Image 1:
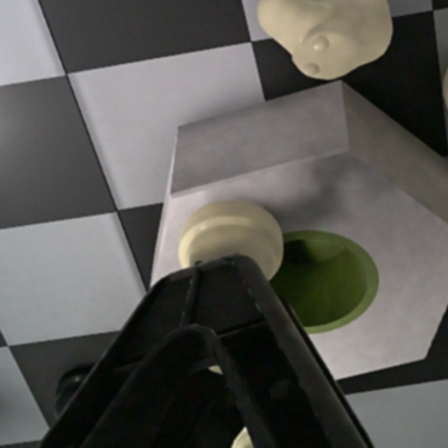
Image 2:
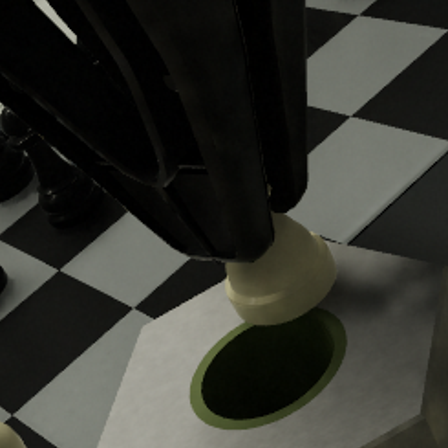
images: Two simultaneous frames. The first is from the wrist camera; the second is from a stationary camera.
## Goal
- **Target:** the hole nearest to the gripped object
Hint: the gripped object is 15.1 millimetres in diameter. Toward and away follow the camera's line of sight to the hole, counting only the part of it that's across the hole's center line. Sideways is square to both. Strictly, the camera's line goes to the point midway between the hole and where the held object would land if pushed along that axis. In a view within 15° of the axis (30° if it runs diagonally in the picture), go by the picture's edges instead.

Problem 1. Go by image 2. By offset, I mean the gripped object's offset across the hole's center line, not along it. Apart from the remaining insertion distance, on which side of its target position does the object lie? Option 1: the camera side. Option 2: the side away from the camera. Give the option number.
2

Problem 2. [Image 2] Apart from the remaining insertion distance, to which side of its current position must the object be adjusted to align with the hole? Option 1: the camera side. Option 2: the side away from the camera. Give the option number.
1

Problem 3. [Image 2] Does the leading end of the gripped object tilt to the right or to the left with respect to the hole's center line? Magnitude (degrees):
left, 0.2 degrees
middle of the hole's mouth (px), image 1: [307, 284]
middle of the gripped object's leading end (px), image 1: [231, 238]
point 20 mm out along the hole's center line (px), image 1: [312, 389]
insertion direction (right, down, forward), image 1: [-0.04, -0.56, 0.83]
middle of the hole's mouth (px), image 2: [266, 365]
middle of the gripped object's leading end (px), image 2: [286, 288]
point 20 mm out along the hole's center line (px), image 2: [195, 244]
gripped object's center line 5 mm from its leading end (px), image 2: [271, 259]
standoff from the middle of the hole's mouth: 0.0 mm
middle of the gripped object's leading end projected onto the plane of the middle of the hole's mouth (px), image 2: [286, 288]
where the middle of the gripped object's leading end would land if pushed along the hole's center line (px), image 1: [231, 237]
